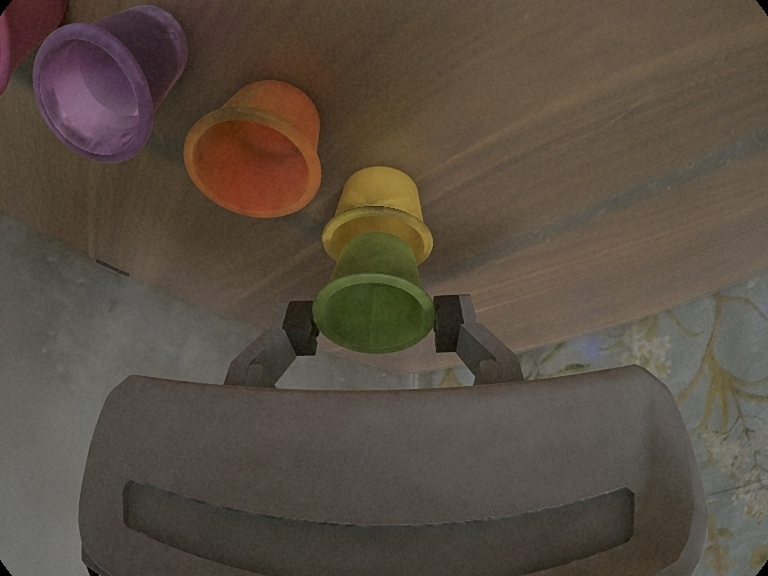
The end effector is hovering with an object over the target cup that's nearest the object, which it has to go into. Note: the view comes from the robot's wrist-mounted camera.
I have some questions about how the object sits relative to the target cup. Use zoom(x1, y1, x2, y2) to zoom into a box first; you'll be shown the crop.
zoom(240, 180, 460, 400)
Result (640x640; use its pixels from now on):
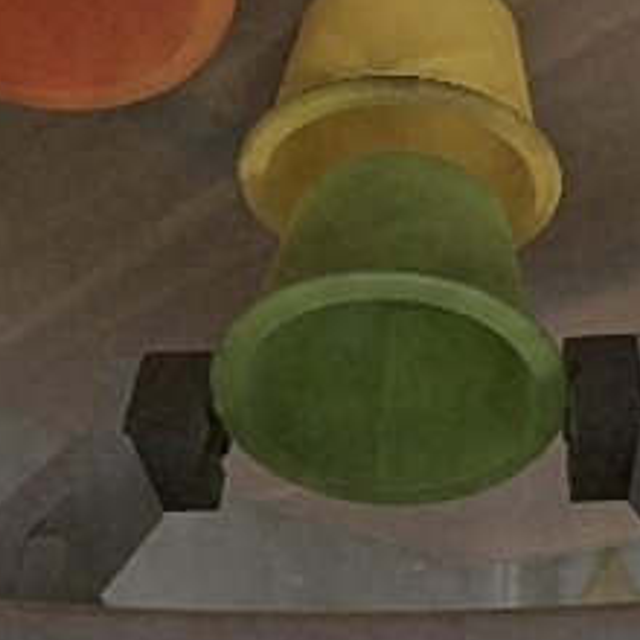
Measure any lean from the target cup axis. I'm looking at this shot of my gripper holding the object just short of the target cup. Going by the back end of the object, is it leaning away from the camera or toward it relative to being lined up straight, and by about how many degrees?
Toward the camera, 18°
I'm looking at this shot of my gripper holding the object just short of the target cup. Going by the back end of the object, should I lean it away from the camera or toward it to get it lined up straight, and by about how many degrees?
Away from the camera, 18°
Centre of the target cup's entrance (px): [398, 195]
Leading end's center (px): [399, 236]
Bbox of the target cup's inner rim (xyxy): [263, 107, 535, 265]
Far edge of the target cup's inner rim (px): [393, 265]
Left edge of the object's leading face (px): [290, 229]
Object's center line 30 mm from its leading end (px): [391, 369]
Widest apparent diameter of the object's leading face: 218 px
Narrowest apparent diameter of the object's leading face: 168 px
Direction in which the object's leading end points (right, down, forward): [0.02, -0.70, 0.72]
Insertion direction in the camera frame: [0.05, -0.88, 0.47]
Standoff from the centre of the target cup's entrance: 8.5 mm
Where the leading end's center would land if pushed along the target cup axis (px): [402, 194]
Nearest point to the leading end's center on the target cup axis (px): [395, 237]
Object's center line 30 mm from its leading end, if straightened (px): [388, 402]
